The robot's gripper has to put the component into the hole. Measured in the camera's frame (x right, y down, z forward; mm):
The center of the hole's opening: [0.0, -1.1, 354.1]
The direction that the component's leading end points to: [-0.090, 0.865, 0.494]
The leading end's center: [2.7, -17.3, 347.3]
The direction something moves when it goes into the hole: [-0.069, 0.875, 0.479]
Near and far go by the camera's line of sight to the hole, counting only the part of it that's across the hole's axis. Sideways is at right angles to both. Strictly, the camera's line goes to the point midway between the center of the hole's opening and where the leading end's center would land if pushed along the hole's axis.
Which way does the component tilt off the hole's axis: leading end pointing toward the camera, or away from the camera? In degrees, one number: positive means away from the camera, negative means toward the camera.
+1
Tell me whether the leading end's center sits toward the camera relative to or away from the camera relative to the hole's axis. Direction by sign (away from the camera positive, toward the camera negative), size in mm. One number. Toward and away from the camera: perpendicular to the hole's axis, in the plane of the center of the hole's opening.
+1.8
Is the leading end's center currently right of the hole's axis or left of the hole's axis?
Right
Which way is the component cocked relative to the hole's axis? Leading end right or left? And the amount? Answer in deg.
Left, 1 degree
